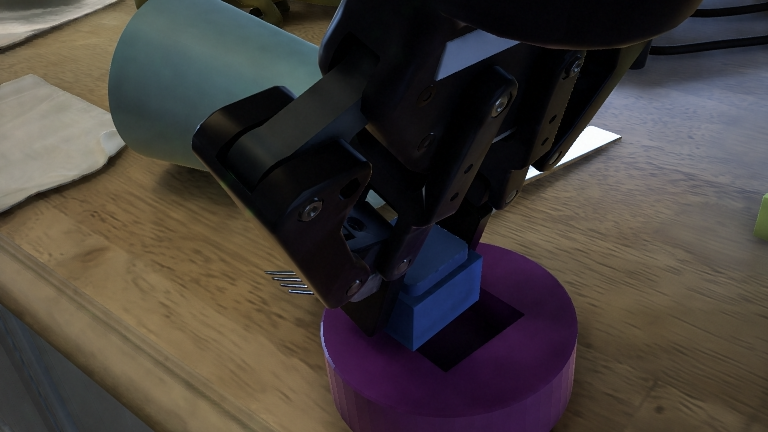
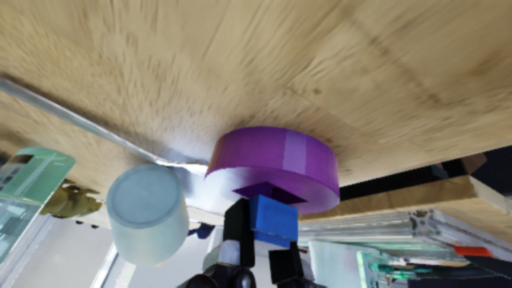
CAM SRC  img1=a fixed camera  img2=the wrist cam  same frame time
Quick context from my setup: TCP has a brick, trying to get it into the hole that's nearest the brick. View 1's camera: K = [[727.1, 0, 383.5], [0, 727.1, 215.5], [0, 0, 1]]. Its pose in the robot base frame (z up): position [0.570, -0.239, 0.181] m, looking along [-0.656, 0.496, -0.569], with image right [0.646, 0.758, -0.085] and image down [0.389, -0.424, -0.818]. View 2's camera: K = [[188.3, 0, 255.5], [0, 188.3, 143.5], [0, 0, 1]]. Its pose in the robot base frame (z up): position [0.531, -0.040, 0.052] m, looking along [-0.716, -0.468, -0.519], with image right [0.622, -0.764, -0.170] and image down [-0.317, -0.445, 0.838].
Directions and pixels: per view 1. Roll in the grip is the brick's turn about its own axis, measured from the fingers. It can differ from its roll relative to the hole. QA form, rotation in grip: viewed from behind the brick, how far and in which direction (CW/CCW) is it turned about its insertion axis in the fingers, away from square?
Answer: 2° CCW
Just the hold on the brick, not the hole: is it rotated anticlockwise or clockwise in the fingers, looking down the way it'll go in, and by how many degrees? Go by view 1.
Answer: Anticlockwise, 2°
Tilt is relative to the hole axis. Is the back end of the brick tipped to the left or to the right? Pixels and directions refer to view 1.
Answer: right
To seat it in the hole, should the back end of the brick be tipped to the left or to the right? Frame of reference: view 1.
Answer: left
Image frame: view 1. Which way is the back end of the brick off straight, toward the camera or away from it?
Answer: Toward the camera, by 4°.
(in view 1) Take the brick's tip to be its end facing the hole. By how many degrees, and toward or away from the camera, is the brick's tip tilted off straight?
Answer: 4 degrees, away from the camera.
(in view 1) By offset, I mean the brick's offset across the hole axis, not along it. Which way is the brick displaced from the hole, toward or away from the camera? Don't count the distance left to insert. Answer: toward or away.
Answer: away
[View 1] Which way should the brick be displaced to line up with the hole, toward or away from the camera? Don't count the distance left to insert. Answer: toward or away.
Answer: toward
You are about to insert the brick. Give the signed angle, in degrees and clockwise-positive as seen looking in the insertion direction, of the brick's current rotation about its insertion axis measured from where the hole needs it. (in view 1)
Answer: -5°
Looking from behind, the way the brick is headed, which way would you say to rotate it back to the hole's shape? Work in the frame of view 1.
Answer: Clockwise.
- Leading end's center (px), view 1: (410, 299)
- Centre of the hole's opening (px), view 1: (446, 315)
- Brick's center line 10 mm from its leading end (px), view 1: (410, 277)
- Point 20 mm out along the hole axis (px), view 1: (444, 267)
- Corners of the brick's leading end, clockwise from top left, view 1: (342, 300), (408, 254), (479, 299), (413, 352)
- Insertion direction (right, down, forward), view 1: [0.09, 0.82, 0.57]
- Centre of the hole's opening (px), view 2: (268, 196)
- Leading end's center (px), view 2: (264, 207)
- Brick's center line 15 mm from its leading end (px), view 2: (262, 230)
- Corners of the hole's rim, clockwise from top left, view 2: (230, 190), (266, 181), (309, 201), (269, 206)
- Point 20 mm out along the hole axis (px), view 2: (263, 229)
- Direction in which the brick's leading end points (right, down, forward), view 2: [0.12, -0.80, 0.59]
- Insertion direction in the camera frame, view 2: [0.17, -0.84, 0.52]
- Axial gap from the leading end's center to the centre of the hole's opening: 4 mm
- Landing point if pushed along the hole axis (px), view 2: (265, 200)
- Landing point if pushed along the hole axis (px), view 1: (411, 309)
